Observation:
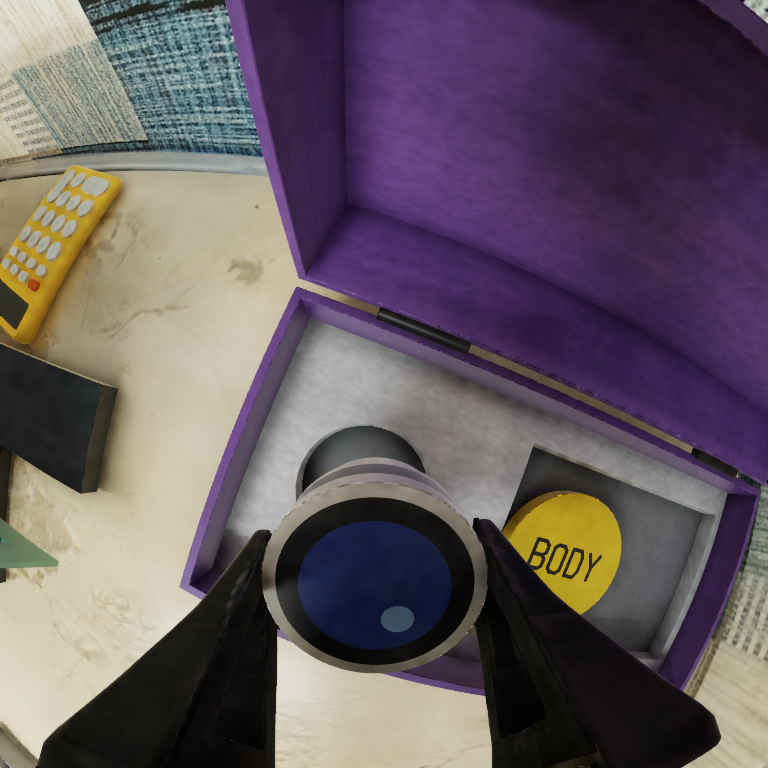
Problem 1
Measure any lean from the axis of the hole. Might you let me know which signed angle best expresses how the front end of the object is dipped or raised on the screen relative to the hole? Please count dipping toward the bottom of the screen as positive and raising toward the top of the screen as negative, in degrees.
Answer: -7.5°

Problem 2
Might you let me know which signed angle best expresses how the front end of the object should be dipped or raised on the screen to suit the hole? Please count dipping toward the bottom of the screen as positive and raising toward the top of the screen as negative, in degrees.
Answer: +7.5°

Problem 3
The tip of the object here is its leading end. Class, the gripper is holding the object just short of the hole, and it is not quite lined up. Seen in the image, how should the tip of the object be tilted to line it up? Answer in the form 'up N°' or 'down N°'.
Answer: down 7.5°

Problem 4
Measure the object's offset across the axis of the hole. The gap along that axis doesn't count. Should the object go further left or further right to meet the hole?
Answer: left

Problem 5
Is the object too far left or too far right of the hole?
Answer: right

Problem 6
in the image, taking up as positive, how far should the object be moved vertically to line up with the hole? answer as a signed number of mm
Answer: +8.0 mm

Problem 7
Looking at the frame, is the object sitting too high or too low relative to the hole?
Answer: Too low
